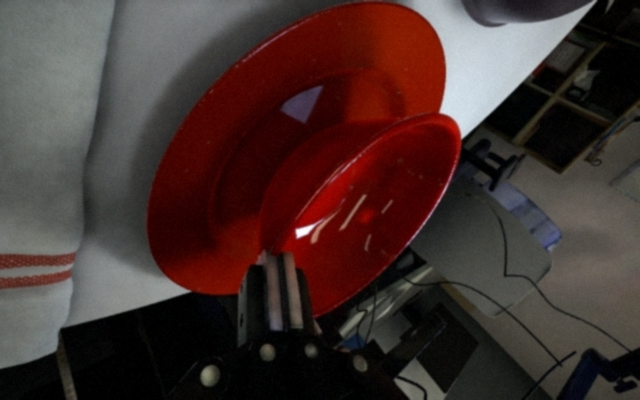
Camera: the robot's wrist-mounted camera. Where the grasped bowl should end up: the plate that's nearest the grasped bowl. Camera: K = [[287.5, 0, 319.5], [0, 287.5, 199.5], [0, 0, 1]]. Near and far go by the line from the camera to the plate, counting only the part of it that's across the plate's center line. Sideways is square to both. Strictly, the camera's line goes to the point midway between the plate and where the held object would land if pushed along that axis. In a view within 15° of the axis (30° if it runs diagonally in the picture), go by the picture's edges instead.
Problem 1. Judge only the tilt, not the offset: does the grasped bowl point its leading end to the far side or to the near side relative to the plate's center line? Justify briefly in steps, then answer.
If it were straight, the grasped bowl would be seen about 60° from end-on
It's seen about 56° from end-on
Its back end leans 60 - 56 = 4° to the near side, so its leading end points to the far side
=> far side
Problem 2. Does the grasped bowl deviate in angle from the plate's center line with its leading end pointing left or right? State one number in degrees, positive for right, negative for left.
-4
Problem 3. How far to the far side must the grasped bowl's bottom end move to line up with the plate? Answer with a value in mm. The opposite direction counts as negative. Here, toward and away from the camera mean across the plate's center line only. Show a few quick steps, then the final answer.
Leading end at [320, 186], plate at [324, 190]
Gap along the axis ≈ 4.9 mm
Pushed straight in, it lands at [316, 182]
Its miss has a component of 11.3 px to the near side
Scale that way ≈ 0.65 px/mm
Offset = 11.3 / 0.65 = 17.4 mm
=> +17.4
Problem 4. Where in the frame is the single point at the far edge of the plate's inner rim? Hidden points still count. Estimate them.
[358, 228]
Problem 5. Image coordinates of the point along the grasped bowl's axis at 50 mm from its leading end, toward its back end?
[367, 229]
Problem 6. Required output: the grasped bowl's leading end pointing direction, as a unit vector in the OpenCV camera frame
[-0.61, -0.59, 0.53]
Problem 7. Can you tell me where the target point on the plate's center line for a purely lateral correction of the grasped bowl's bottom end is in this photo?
[328, 194]
